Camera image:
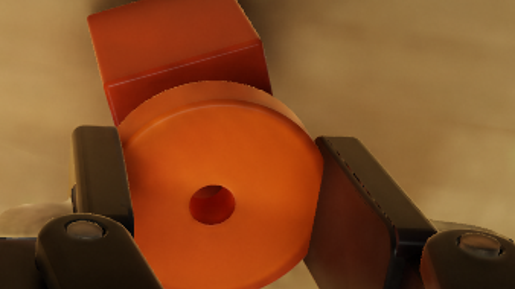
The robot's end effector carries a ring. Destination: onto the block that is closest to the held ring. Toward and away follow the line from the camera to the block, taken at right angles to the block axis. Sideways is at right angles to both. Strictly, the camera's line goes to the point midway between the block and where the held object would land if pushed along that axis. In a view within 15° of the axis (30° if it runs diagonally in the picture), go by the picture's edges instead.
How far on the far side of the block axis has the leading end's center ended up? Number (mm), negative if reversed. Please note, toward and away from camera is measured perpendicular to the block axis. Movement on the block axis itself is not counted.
1.7
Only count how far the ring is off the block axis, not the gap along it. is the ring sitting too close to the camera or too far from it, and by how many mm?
too far from the camera, 1.7 mm
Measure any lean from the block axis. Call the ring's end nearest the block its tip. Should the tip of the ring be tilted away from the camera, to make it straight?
No
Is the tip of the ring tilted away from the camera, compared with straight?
Yes
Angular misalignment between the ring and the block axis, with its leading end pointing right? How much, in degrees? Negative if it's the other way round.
1
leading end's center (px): [205, 179]
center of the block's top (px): [201, 141]
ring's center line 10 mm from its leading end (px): [215, 206]
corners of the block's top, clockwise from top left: [102, 86], [263, 39], [294, 194], [145, 233]
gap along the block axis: 9.3 mm
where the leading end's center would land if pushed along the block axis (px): [194, 152]
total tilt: 7 deg
